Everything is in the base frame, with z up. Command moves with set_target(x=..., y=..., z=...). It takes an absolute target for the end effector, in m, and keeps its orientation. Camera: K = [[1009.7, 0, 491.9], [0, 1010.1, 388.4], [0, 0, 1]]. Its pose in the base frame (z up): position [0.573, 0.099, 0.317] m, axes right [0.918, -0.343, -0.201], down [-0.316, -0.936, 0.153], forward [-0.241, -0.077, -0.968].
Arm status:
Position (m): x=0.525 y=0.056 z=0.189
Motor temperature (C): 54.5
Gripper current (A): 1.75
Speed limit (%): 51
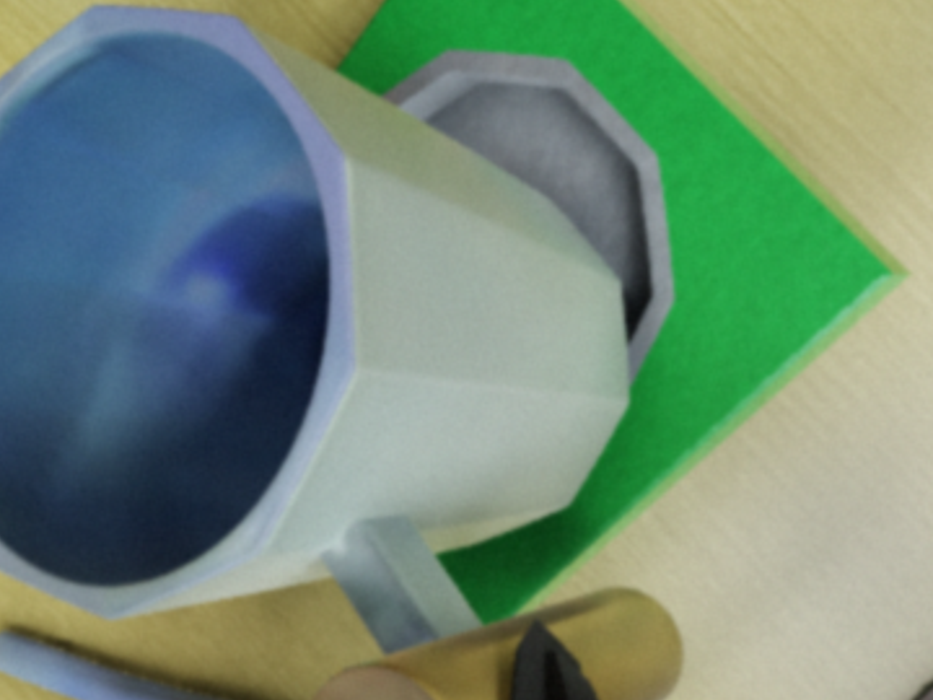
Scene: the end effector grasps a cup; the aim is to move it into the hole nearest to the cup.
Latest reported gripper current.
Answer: 1.75 A
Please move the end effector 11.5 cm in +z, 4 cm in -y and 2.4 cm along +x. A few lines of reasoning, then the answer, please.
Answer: Now at x=0.525 y=0.056 z=0.189
Move by x=0.024 y=-0.040 z=0.115
x: 0.525 + 0.024 = 0.549
y: 0.056 - 0.040 = 0.016
z: 0.189 + 0.115 = 0.304
Answer: set_target(x=0.549, y=0.016, z=0.304)
